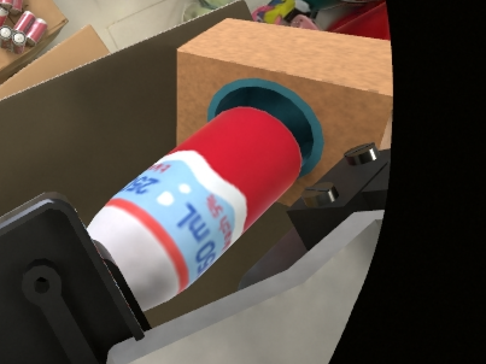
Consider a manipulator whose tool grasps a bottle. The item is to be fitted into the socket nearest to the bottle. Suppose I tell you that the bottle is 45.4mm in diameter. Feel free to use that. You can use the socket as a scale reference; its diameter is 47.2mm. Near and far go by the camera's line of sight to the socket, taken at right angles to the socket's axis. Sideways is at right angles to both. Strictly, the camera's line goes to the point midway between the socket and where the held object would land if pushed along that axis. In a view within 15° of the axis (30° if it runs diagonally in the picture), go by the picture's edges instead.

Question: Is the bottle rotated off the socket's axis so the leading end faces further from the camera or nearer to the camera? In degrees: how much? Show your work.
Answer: If it were straight, the bottle would be seen about 40° from end-on
It's seen about 47° from end-on
Its rear end leans 47 - 40 = 7° further from the camera, so its leading end points nearer to the camera
Final answer: 7 degrees nearer

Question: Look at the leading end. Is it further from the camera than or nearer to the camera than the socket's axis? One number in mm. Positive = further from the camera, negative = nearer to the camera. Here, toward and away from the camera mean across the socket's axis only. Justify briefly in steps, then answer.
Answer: Leading end at (257, 145), socket at (259, 132)
Gap along the axis ≈ 2.5 mm
Pushed straight in, it lands at (260, 142)
Its miss has a component of 8.2 px further from the camera
Scale that way ≈ 1.67 px/mm
Offset = 8.2 / 1.67 = 4.9 mm
Final answer: +4.9
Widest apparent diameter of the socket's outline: 105 px
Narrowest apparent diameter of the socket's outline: 80 px
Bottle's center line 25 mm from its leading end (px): (226, 172)
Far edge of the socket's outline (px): (233, 158)
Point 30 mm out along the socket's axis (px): (227, 162)
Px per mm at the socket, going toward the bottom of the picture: 2.2
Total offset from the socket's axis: 6.1 mm
